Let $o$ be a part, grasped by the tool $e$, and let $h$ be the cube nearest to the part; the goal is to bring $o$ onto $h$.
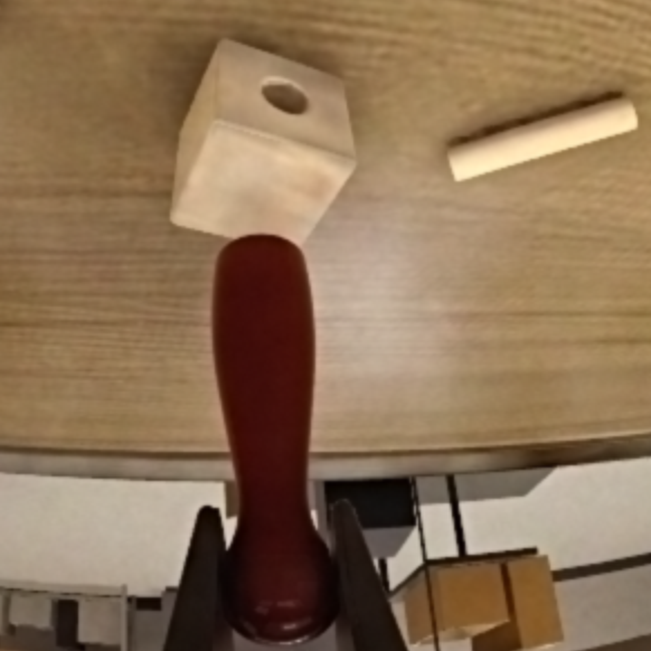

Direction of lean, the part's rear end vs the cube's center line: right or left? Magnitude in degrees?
1° right
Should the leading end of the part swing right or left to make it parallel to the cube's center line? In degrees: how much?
1° right
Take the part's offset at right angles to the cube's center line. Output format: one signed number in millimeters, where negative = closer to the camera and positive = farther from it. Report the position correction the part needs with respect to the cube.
-7.6
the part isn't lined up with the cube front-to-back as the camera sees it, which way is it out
back, away from the camera
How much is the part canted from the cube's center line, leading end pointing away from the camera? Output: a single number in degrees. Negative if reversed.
1
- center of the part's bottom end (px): (260, 262)
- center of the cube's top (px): (259, 196)
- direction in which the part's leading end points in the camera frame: [-0.10, -0.79, 0.60]
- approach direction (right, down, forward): [-0.09, -0.80, 0.59]
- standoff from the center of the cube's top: 10.5 mm
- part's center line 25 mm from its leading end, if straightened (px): (262, 373)
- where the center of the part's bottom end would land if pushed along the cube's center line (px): (259, 222)
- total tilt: 1°
